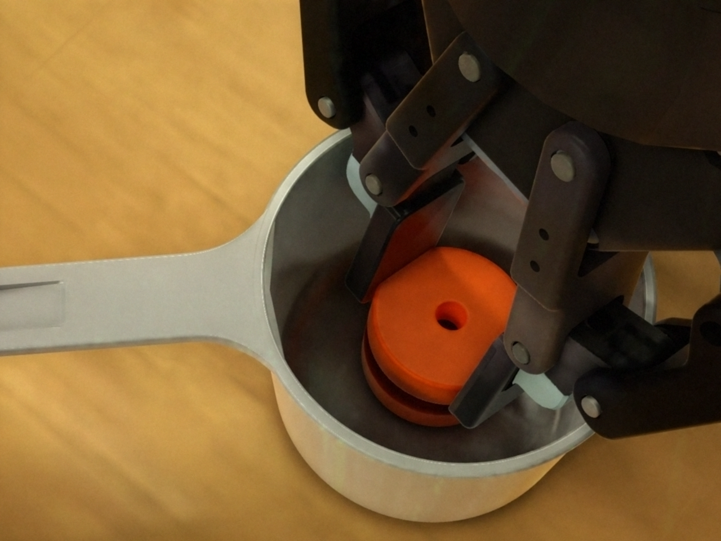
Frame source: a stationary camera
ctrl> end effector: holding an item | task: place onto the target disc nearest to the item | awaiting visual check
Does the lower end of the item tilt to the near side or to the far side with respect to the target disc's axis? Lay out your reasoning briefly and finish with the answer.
If it were straight, the item would be seen about 23° from end-on
It's seen about 27° from end-on
Its rear end leans 27 - 23 = 4° to the far side, so its lower end points to the near side
Final answer: Near side

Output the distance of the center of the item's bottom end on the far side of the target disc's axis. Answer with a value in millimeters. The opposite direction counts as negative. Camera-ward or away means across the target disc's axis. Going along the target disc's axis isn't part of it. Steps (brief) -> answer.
Lower end at (443, 334), target disc at (440, 341)
Gap along the axis ≈ 5.7 mm
Pushed straight on, it lands at (441, 342)
Its miss has a component of 0.9 px to the near side
Scale that way ≈ 3.86 px/mm
Offset = 0.9 / 3.86 = 0.2 mm
Final answer: -0.2

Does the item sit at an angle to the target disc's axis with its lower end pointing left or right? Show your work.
Lower end at (443, 334)
10 mm back along its center line: (451, 315)
If it were straight, that would be at (448, 317)
The difference has a component of 2.3 px right
At about 4.35 px/mm, that's 2.3 / 4.35 = 0.5 mm
Its rear end leans asin(0.5 / 10) = 3° that way, so its lower end points left
Final answer: Left

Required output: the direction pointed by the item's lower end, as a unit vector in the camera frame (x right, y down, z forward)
[-0.13, 0.46, 0.88]

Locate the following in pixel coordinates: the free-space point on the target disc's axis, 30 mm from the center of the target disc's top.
(454, 291)
